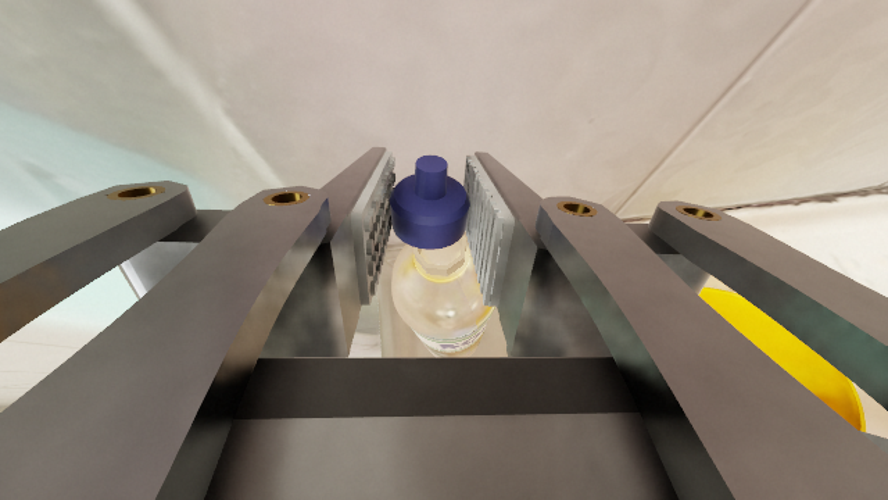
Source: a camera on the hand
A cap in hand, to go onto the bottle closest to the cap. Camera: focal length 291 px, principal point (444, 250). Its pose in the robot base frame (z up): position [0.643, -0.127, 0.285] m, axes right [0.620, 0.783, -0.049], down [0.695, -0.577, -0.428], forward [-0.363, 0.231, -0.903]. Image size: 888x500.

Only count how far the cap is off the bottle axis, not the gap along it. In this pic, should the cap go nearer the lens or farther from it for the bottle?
Nearer
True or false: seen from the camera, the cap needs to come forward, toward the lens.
True
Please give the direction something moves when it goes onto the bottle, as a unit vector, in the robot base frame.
[0.00, 0.00, -1.00]
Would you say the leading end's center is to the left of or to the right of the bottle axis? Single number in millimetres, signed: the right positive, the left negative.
-2.5
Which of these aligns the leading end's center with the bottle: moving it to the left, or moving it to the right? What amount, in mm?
2.5 mm right
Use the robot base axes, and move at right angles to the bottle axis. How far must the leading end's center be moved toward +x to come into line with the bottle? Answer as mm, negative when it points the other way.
4.2
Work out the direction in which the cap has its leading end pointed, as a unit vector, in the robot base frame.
[0.15, -0.26, -0.95]
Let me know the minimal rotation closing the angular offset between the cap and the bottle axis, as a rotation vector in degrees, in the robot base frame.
[15, 9, 0]
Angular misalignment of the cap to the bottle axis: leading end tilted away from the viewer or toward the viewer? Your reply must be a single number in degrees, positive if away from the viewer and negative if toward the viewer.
-16
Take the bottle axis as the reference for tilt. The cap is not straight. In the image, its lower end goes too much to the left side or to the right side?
left
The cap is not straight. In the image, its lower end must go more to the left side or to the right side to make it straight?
right
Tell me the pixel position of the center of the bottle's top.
(440, 245)
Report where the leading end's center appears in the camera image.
(429, 221)
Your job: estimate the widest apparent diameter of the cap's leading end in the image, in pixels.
75
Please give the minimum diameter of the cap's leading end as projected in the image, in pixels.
51
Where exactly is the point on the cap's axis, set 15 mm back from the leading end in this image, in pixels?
(430, 184)
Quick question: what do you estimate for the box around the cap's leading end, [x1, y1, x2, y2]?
[391, 198, 466, 249]
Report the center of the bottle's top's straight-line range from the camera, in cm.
10.6 cm
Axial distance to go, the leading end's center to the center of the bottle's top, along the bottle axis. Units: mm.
11.5 mm
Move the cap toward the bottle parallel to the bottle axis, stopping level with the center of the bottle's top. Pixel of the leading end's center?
(432, 237)
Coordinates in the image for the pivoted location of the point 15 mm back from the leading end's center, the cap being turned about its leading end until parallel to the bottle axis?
(424, 195)
